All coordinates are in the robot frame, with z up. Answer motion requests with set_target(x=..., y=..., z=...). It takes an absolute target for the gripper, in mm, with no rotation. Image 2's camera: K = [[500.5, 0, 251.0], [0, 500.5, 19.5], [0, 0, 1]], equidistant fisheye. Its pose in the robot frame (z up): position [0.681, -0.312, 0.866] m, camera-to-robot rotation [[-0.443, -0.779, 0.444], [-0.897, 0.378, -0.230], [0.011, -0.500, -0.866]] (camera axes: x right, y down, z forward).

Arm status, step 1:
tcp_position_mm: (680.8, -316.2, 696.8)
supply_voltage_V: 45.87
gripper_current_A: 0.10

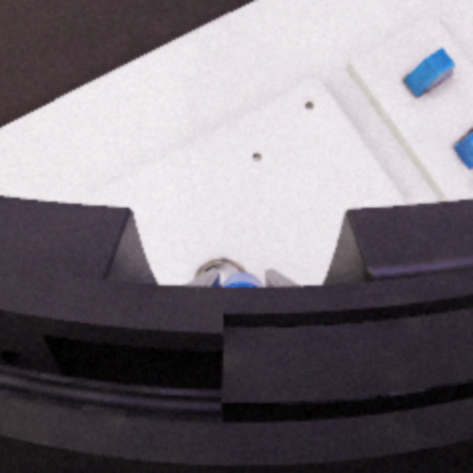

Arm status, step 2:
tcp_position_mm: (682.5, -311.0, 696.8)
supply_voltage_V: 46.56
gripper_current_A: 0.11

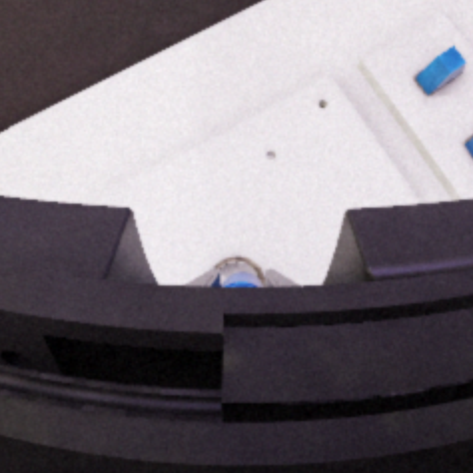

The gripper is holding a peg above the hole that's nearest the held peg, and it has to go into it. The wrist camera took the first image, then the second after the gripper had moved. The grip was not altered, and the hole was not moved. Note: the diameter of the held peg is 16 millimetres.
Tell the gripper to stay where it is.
set_target(x=682.5, y=-311.0, z=696.8)
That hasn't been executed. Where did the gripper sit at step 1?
(680.8, -316.2, 696.8)
